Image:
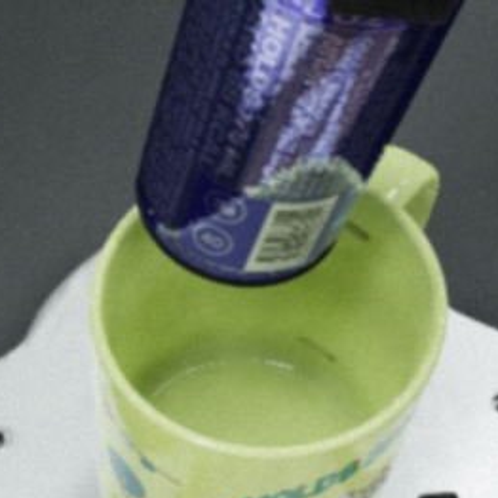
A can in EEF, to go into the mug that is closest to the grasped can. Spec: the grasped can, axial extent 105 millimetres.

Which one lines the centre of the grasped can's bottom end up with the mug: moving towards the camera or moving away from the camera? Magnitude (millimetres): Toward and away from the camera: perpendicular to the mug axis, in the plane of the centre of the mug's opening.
24.0 mm towards
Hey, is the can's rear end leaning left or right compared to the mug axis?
right
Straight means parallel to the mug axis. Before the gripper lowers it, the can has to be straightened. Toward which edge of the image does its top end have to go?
Left
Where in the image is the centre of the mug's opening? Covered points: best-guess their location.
[266, 299]
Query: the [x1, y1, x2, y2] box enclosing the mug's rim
[100, 164, 435, 445]
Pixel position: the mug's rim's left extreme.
[101, 282]
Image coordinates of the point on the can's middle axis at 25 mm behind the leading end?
[265, 133]
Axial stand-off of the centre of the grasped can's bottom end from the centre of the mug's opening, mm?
6.2 mm
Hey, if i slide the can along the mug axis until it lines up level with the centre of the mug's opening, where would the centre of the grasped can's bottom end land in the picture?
[237, 213]
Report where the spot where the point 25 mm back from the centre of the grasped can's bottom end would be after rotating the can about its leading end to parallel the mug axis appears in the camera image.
[246, 132]
